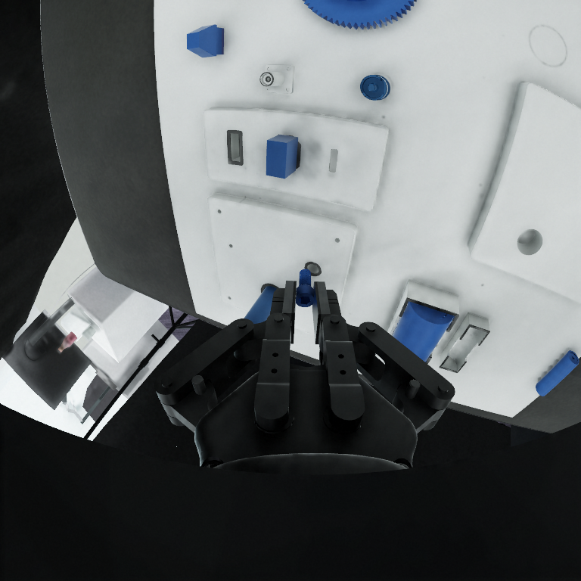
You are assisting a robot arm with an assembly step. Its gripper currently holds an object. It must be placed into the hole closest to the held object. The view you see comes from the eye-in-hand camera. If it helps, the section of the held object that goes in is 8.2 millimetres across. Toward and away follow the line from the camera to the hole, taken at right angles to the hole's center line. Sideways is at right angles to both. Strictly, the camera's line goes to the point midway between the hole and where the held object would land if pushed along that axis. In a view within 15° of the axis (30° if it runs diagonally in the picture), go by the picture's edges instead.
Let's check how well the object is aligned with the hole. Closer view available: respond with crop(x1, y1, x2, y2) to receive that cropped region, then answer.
crop(240, 250, 340, 350)
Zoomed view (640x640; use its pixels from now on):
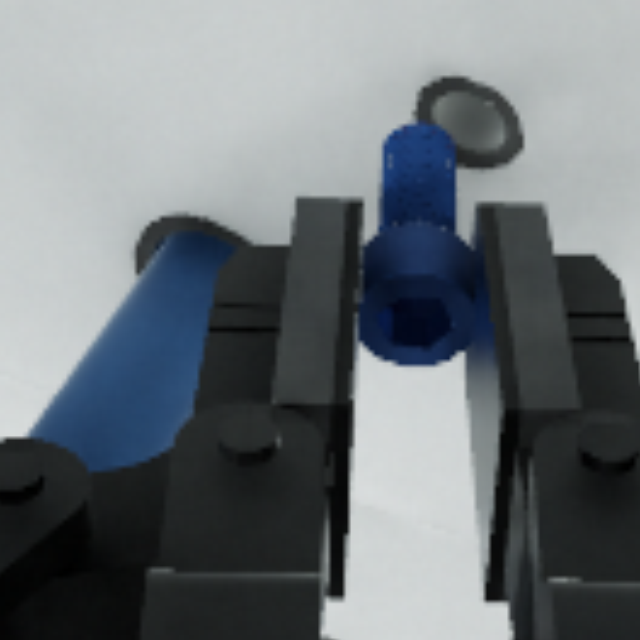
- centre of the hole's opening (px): [468, 124]
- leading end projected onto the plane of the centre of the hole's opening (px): [436, 120]
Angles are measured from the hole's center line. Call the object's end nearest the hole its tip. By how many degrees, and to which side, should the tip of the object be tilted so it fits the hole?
18° to the right
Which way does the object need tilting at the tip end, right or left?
Right
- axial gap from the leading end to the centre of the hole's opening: 5.6 mm
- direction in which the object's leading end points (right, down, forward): [0.05, -0.65, 0.76]
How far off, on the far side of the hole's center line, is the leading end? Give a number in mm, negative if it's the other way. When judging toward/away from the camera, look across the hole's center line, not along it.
1.9
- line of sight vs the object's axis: 37 deg
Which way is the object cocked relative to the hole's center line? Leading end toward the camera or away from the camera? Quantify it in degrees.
away, 9 deg
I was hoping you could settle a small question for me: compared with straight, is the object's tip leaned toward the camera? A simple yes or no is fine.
No
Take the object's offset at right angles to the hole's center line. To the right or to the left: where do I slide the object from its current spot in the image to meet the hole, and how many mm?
To the right, 3.3 mm
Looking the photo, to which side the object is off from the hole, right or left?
Left
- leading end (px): [418, 148]
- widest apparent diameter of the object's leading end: 74 px
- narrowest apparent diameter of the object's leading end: 58 px
